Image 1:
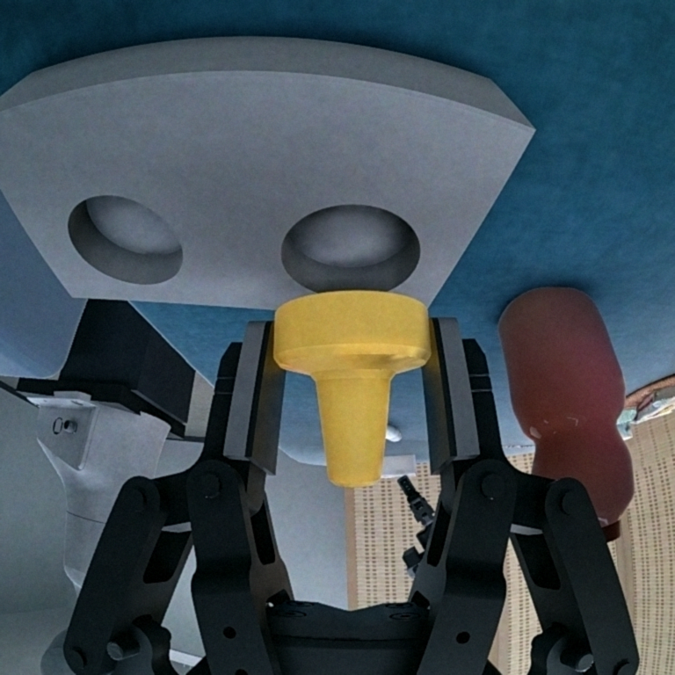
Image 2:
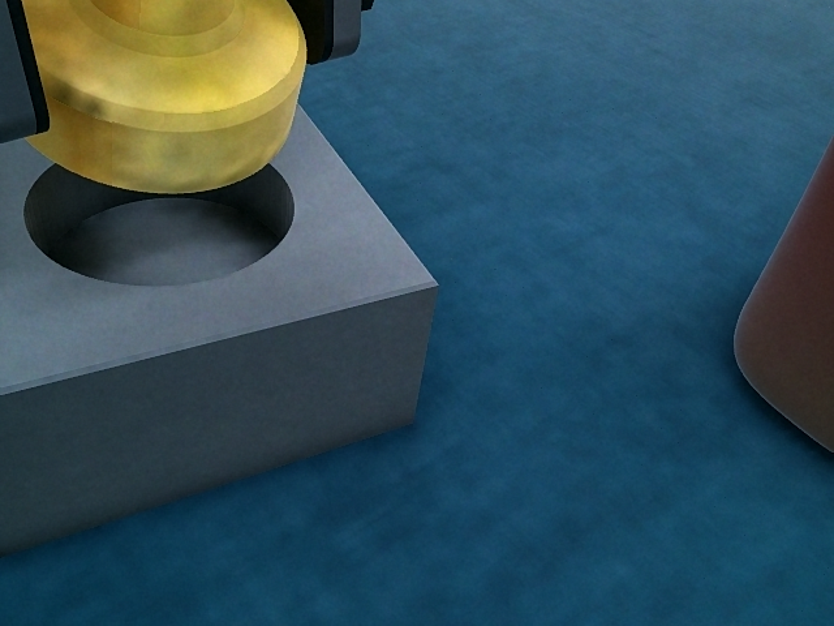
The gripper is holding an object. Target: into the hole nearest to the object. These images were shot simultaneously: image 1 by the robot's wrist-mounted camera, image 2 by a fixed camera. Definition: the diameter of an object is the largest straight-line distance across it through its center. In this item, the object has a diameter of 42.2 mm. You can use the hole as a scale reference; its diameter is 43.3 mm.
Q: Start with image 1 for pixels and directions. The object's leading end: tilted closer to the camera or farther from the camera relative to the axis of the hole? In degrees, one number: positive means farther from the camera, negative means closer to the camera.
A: -17.2

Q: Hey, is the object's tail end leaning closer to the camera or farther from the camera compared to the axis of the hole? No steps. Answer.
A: Farther

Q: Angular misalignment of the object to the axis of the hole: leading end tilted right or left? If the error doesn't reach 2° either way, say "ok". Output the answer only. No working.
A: ok
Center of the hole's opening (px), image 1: (351, 258)
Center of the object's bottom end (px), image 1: (351, 314)
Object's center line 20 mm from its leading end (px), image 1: (352, 387)
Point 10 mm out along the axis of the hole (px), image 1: (351, 284)
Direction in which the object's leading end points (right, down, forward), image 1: [-0.01, -0.98, 0.19]
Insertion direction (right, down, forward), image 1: [0.01, -0.88, 0.47]
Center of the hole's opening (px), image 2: (164, 201)
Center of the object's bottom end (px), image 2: (153, 90)
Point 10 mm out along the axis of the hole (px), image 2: (159, 149)
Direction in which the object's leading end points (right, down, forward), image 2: [-0.30, 0.53, 0.79]
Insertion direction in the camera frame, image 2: [-0.12, 0.74, 0.67]
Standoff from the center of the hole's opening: 20.3 mm
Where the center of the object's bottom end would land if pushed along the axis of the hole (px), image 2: (164, 202)
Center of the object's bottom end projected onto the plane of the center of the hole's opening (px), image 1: (350, 258)
